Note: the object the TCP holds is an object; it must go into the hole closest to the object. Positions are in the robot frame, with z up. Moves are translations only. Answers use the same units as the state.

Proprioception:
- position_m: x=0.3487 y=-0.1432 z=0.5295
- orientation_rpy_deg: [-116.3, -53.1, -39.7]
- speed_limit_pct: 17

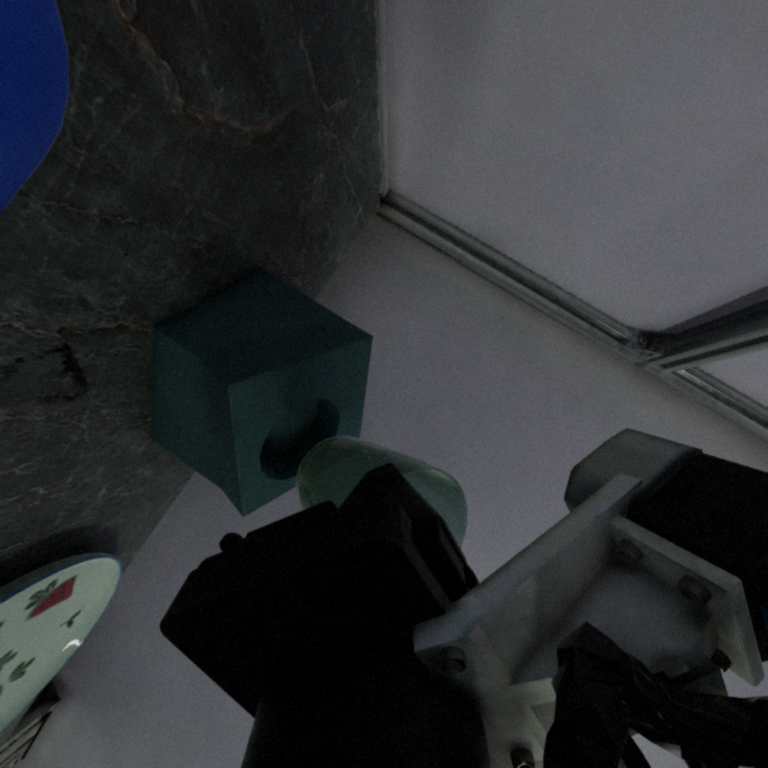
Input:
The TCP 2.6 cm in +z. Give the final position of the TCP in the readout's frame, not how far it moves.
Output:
x=0.3487 y=-0.1432 z=0.5555

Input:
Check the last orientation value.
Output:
[-116.3, -53.1, -39.7]
